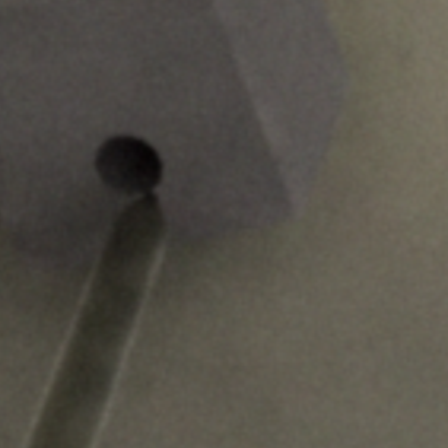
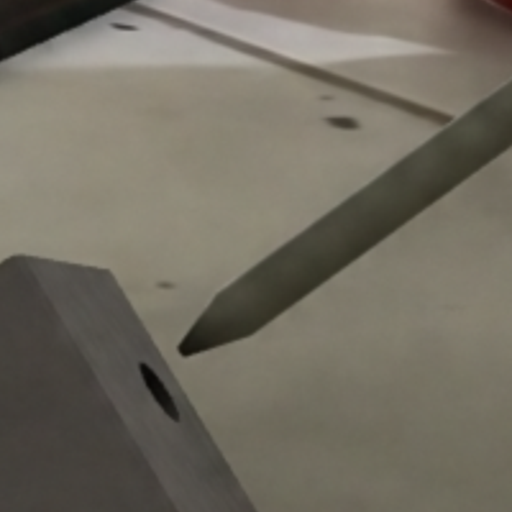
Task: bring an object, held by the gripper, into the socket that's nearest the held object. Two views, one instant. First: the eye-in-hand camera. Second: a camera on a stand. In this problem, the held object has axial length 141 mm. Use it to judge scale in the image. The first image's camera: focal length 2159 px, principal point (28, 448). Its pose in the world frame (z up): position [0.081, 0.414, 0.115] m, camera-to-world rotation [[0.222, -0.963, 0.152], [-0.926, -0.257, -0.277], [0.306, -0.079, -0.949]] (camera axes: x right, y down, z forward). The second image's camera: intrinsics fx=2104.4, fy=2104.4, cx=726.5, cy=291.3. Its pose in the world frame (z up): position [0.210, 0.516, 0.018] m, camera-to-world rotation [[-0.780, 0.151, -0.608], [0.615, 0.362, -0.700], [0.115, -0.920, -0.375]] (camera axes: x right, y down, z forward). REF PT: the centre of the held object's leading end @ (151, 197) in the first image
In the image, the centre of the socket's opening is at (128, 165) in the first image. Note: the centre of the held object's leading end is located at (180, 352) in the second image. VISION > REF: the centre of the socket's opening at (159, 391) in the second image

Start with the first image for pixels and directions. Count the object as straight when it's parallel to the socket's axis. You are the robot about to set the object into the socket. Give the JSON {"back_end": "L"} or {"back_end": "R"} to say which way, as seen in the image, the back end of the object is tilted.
{"back_end": "R"}

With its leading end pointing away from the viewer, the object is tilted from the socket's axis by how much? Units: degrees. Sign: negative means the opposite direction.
4
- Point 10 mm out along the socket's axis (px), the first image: (99, 224)
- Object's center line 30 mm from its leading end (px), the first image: (82, 384)
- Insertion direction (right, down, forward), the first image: [0.28, -0.61, 0.74]
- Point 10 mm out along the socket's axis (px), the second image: (256, 332)
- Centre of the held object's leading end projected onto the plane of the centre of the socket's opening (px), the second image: (152, 370)
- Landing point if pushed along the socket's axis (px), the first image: (159, 179)
